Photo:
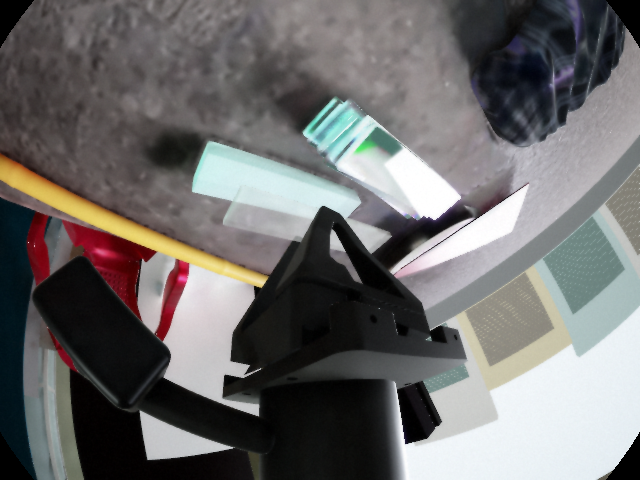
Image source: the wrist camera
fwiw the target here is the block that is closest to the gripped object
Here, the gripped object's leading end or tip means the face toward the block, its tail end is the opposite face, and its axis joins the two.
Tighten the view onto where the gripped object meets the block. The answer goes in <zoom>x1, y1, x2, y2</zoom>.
<zoom>100, 20, 490, 410</zoom>
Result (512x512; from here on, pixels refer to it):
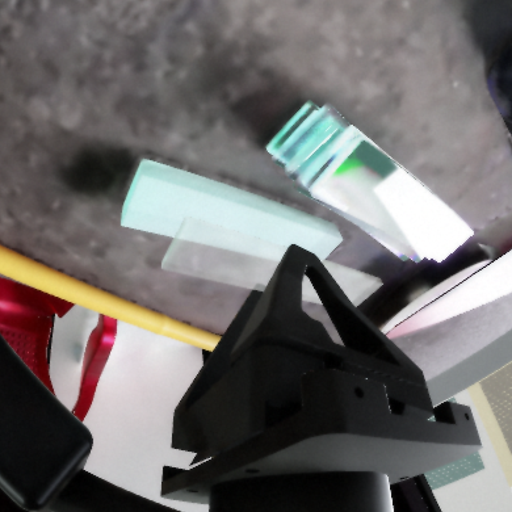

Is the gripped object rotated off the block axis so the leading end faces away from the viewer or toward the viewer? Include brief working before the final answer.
Leading end at [287, 270]
10 mm back along its center line: [292, 286]
If it were straight, that would be at [293, 286]
The difference has a component of 0.3 px toward the viewer
At about 1.15 px/mm, that's 0.3 / 1.15 = 0.3 mm
Its tail end leans asin(0.3 / 10) = 2° that way, so its leading end points away from the viewer
=> away

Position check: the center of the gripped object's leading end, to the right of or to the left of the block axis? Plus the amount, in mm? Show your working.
Leading end at [287, 270], block at [244, 231]
Gap along the axis ≈ 24.2 mm
Pushed straight on, it lands at [274, 236]
Its miss has a component of 26.6 px to the right
Scale that way ≈ 1.91 px/mm
Offset = 26.6 / 1.91 = 13.9 mm
=> right, 13.9 mm

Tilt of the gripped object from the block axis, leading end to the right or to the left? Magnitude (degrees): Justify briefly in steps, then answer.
Leading end at [287, 270]
10 mm back along its center line: [292, 286]
If it were straight, that would be at [293, 286]
The difference has a component of 0.9 px to the left
At about 2.1 px/mm, that's 0.9 / 2.1 = 0.4 mm
Its tail end leans asin(0.4 / 10) = 2° that way, so its leading end points to the right
=> right, 2°

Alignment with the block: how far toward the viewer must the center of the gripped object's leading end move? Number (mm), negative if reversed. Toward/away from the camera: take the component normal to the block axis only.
10.4

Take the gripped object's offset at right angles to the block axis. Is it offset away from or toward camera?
Away
